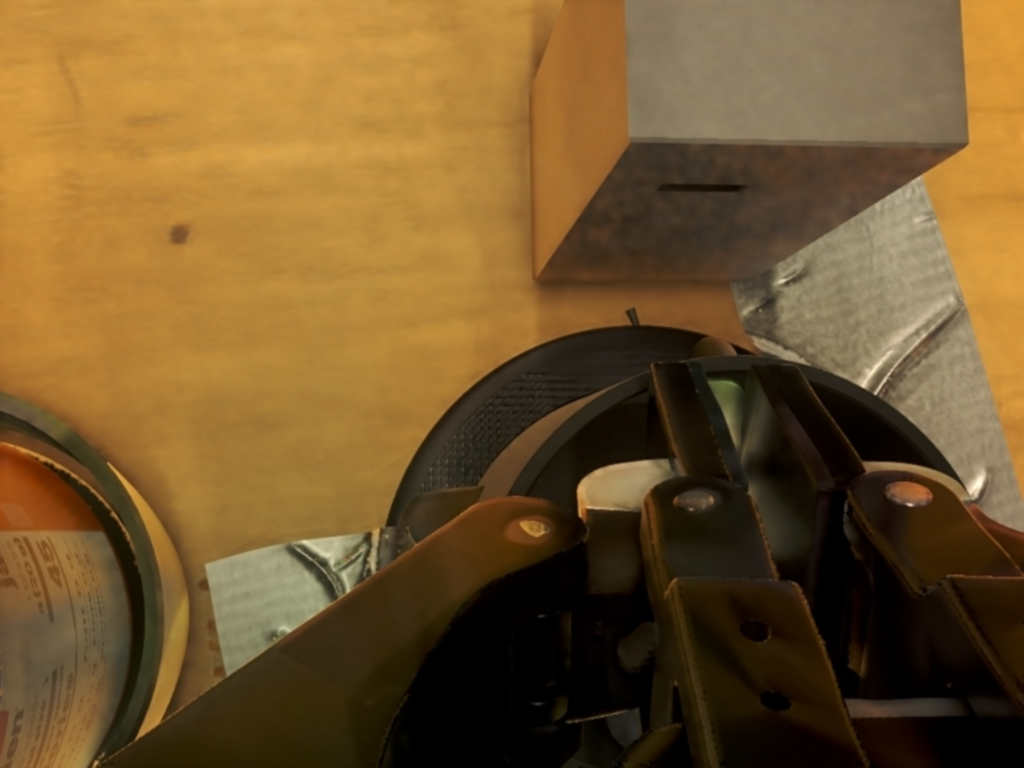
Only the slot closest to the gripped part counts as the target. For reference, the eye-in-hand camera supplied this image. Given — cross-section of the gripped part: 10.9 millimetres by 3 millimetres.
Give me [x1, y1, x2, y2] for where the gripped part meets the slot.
[550, 150, 830, 430]
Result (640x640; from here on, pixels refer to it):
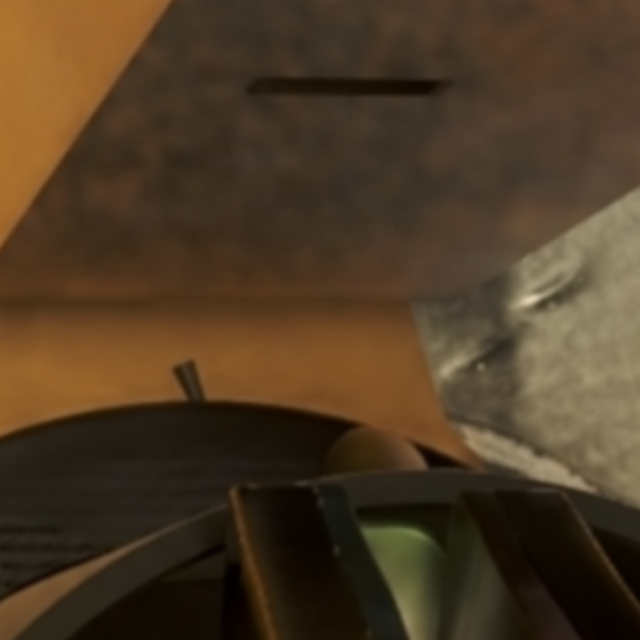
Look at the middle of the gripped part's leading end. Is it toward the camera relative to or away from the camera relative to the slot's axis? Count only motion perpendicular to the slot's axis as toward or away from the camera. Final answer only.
Away
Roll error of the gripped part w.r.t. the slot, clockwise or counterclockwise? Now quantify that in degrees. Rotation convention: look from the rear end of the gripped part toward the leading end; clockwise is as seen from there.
14.3 deg counterclockwise
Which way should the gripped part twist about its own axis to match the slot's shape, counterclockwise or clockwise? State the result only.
Clockwise
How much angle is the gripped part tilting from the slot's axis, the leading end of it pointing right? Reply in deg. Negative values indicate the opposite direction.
+0.4
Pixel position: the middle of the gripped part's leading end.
(372, 523)
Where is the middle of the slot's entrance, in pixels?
(349, 86)
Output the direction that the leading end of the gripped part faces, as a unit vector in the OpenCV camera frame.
[-0.01, -0.99, 0.10]
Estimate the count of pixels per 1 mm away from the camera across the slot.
4.1
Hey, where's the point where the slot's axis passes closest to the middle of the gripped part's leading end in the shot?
(364, 517)
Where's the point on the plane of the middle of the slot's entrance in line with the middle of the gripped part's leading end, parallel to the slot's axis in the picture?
(356, 100)
